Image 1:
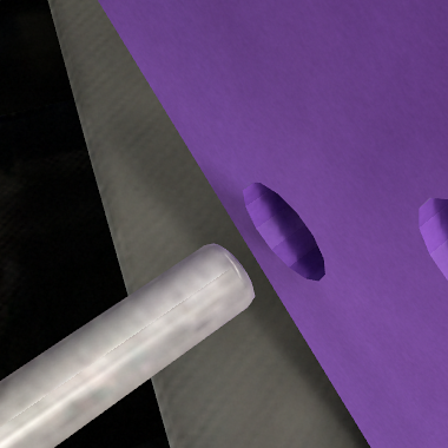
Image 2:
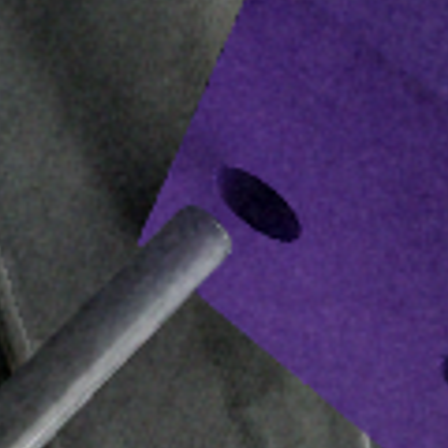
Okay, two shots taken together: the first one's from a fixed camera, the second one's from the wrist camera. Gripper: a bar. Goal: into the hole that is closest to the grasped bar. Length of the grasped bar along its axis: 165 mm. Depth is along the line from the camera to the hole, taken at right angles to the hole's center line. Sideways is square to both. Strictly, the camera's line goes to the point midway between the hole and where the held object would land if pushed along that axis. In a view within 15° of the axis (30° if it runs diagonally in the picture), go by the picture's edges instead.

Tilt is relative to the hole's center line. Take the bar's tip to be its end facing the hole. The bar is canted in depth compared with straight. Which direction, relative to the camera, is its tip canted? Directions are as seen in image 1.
Toward the camera

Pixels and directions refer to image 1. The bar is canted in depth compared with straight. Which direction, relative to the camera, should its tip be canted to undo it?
Away from the camera

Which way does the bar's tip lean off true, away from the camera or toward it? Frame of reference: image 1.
Toward

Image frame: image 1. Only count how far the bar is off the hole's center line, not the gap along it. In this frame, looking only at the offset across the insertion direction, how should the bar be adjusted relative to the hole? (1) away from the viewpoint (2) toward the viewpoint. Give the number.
2

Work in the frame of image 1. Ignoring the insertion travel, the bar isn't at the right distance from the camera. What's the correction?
Bring it closer to the camera.

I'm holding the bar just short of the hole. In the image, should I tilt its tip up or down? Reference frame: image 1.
Up

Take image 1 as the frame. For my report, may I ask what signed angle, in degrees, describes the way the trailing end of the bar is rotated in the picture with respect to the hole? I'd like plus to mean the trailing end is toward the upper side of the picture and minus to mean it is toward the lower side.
+2.1°
